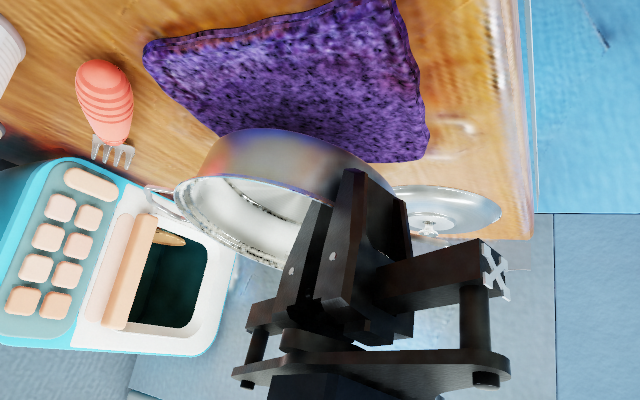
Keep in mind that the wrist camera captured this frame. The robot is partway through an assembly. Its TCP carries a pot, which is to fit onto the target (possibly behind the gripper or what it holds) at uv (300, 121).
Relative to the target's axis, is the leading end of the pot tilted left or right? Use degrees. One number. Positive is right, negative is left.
8
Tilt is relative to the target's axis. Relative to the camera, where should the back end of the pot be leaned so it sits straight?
Away from the camera
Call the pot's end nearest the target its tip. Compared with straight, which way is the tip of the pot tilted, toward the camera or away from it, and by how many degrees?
Away from the camera, 6°
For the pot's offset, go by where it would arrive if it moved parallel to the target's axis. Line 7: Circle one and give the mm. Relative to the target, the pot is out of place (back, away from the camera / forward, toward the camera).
Back, away from the camera, 11.0 mm
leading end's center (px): [304, 186]
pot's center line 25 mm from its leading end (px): [287, 233]
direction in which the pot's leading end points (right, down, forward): [0.29, -0.86, 0.43]
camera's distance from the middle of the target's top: 19.2 cm
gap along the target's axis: 28.0 mm
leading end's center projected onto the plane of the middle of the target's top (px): [314, 135]
